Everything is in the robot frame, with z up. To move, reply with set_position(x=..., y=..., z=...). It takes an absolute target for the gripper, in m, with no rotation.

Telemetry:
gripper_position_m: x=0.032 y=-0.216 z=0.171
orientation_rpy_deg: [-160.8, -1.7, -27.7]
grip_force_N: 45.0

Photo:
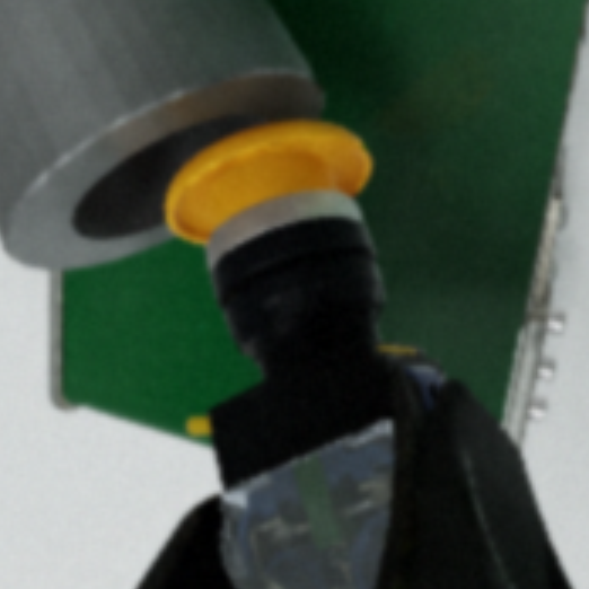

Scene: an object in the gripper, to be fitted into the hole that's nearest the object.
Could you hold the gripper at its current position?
set_position(x=0.032, y=-0.216, z=0.171)
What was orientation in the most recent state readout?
[-160.8, -1.7, -27.7]
